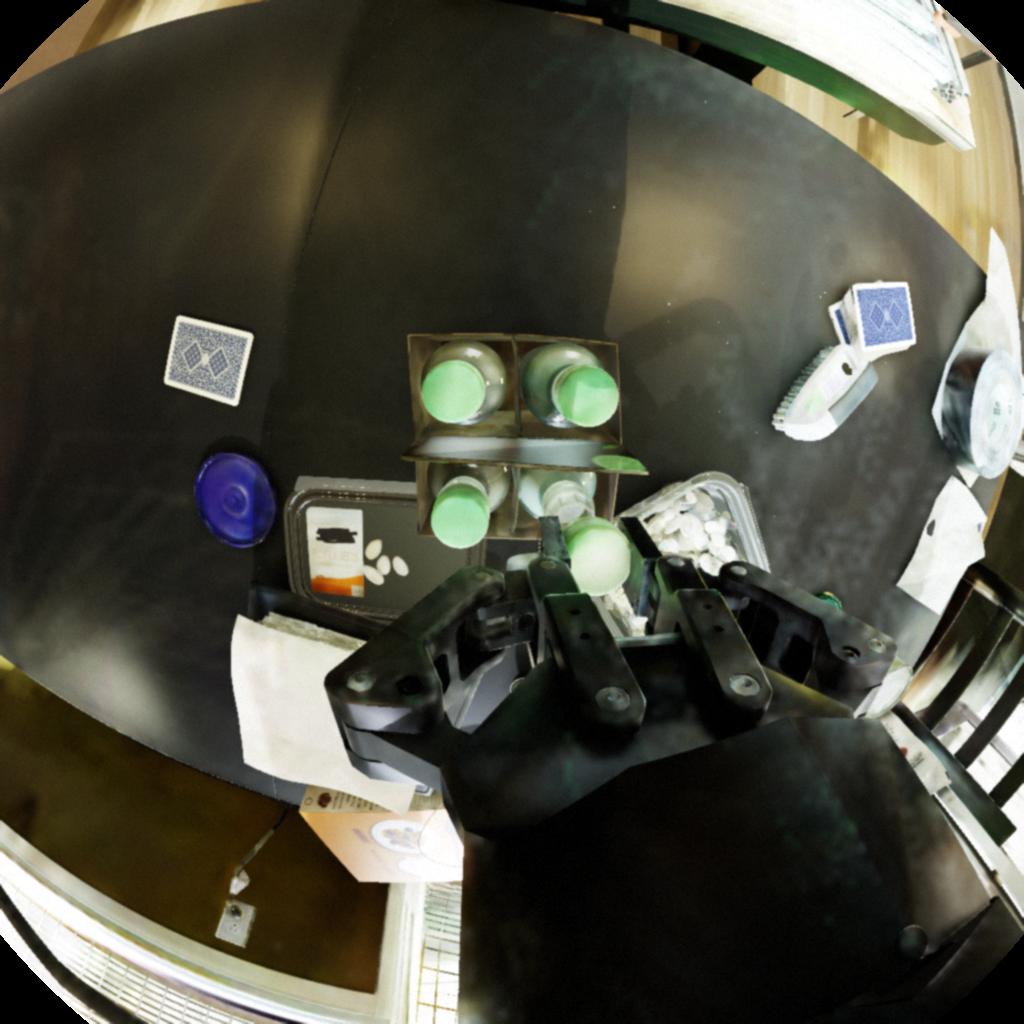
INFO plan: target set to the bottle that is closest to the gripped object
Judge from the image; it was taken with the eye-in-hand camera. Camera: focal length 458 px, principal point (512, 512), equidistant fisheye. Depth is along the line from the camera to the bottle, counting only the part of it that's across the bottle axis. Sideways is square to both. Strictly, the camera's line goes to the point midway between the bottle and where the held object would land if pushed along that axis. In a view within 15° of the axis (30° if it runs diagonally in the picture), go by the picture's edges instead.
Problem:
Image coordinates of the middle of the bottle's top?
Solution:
(574, 523)
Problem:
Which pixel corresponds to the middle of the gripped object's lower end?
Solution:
(588, 549)
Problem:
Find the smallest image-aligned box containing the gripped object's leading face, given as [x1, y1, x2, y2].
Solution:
[555, 516, 621, 581]
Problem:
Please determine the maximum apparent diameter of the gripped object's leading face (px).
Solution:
67
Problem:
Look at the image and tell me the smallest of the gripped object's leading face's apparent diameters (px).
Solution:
64
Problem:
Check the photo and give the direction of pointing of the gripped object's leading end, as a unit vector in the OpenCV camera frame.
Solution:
[-0.02, -0.15, 0.99]
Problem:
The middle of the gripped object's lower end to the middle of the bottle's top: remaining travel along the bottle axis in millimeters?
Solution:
34.5 mm
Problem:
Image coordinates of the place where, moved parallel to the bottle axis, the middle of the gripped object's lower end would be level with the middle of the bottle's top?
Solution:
(573, 517)
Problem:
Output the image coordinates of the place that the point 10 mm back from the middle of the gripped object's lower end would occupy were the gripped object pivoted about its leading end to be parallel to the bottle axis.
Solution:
(593, 561)
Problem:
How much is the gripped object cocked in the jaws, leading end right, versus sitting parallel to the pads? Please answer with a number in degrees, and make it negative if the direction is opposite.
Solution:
0
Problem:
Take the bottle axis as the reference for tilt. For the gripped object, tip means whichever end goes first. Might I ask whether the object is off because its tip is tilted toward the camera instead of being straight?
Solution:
No
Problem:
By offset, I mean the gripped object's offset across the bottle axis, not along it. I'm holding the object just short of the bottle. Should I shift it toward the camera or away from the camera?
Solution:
I should shift it away from the camera.
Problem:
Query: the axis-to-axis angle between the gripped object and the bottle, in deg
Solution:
11
